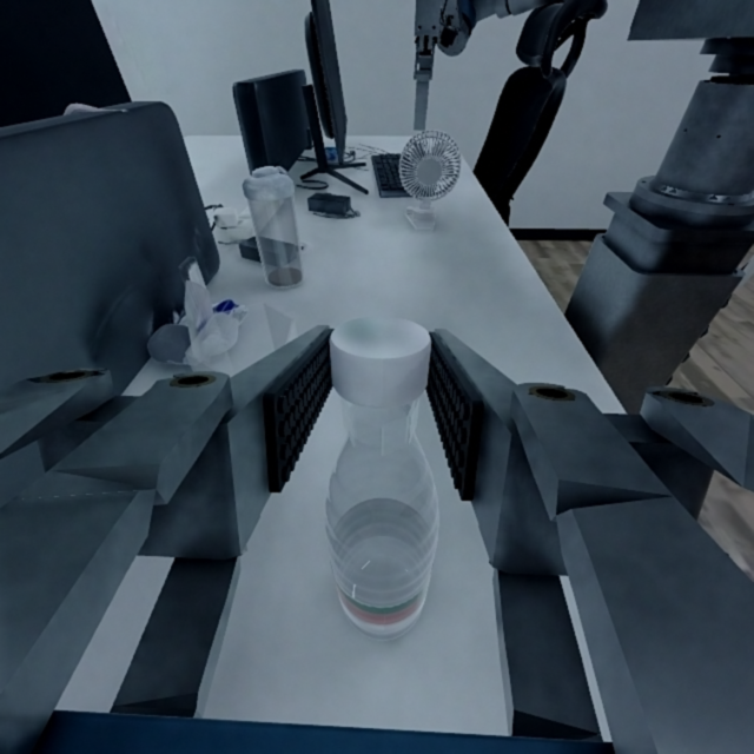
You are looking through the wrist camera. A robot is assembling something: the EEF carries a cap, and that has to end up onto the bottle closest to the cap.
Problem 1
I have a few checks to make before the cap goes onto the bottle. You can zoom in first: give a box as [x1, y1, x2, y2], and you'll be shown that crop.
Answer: [280, 300, 460, 480]
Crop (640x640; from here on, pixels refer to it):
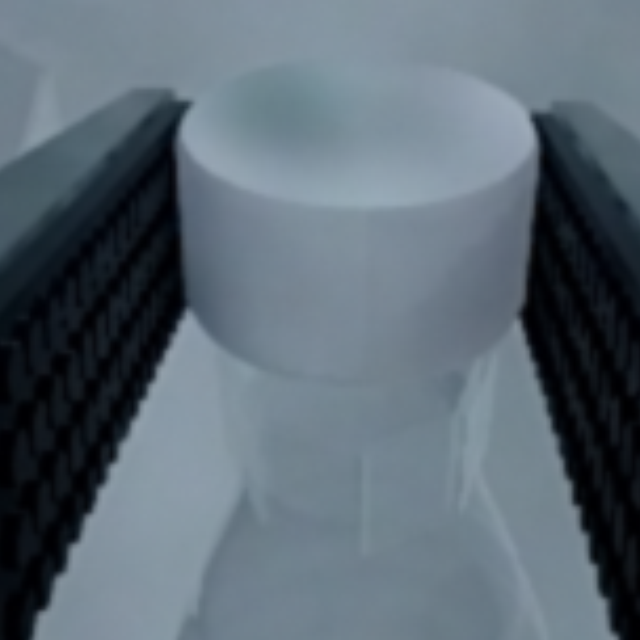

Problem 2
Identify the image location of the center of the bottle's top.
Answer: (355, 348)

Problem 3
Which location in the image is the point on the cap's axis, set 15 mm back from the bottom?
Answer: (357, 158)

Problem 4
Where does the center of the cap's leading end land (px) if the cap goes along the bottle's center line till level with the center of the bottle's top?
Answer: (354, 327)

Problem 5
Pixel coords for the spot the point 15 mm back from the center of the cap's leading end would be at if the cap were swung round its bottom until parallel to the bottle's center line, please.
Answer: (354, 174)

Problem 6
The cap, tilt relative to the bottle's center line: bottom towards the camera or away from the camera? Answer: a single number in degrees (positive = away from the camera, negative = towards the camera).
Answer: -11

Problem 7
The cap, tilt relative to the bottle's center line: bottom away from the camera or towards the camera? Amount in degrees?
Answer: towards, 11°

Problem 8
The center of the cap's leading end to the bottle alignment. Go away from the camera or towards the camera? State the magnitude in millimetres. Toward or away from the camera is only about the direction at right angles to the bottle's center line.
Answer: towards, 3.0 mm
